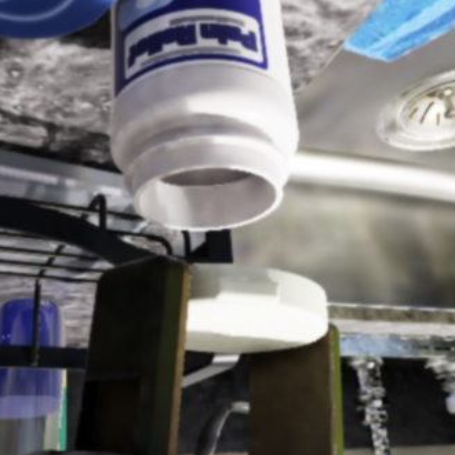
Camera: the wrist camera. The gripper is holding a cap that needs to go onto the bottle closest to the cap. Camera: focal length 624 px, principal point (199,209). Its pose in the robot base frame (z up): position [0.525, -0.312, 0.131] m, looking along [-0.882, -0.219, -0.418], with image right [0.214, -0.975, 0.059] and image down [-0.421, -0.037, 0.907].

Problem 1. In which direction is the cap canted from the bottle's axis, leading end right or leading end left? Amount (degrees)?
Right, 5°
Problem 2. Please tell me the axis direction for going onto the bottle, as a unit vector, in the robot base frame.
[0.00, 0.00, -1.00]
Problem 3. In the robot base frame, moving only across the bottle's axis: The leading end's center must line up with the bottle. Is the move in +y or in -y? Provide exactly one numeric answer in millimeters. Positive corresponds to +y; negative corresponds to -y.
-0.7
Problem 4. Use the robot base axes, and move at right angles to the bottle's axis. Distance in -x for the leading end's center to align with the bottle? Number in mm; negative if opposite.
10.0
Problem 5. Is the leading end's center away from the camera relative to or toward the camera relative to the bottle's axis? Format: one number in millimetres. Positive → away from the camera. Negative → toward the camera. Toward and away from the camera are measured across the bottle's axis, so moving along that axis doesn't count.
-9.8
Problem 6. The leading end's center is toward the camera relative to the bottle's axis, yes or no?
Yes
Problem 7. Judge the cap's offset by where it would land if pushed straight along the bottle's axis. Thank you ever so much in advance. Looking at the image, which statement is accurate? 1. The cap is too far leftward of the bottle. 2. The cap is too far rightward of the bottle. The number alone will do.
2
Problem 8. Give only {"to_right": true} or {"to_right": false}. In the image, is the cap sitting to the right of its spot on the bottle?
{"to_right": true}
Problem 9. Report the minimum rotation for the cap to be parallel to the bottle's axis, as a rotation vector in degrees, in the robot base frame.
[5, 1, 0]
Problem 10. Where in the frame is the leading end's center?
(223,296)
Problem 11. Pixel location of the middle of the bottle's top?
(208,201)
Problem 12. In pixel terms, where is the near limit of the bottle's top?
(204,165)
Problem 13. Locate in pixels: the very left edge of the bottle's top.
(132,207)
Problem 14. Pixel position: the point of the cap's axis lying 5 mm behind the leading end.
(222,319)
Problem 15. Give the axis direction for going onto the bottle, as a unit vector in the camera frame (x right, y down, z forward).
[-0.06, -0.91, 0.42]
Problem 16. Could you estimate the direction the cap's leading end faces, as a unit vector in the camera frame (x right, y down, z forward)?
[0.03, -0.91, 0.41]
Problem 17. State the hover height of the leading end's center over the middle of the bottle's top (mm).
27.5 mm
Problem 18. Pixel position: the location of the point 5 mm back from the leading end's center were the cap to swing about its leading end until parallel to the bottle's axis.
(225,319)
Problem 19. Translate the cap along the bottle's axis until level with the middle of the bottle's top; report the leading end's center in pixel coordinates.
(214,182)
